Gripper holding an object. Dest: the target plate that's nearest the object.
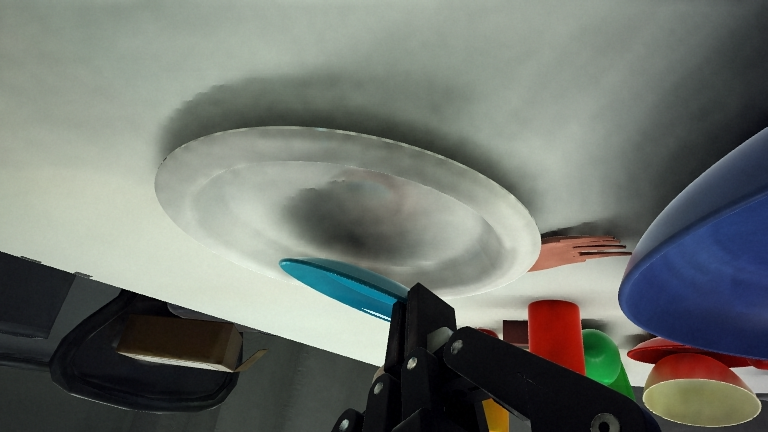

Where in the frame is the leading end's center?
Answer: (373, 284)
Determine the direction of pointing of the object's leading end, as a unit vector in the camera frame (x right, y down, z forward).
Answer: [0.37, -0.87, 0.34]
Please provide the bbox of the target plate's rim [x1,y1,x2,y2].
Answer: [188, 163, 503, 294]
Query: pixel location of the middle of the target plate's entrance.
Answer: (347, 249)
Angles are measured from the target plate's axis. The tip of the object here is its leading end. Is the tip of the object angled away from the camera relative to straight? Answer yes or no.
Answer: no
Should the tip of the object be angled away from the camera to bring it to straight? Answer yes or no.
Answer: yes
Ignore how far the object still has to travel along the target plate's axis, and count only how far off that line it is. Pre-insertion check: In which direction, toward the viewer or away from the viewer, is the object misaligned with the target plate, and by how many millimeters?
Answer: Away from the viewer, 18.5 mm
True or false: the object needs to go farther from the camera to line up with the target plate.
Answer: False
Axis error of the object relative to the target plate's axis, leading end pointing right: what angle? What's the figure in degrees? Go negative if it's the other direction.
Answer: 14
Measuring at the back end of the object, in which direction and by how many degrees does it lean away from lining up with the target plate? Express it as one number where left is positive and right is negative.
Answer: +14°
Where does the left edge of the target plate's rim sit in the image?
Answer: (196, 226)
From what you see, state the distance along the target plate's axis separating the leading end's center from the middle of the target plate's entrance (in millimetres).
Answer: 9.8 mm
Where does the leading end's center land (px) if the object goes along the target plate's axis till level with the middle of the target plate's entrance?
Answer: (375, 266)
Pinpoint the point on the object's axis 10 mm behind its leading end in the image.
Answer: (366, 302)
